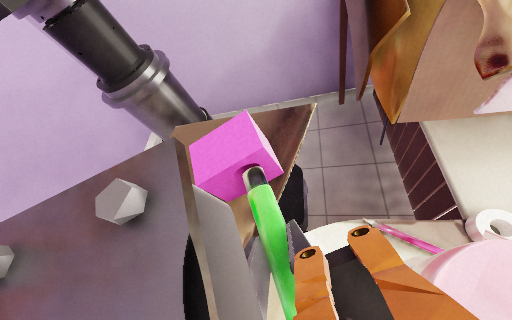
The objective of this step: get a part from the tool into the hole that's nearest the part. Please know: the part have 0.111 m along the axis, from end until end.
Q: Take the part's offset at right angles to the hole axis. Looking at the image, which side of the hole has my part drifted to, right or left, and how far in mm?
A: Right, 3.9 mm
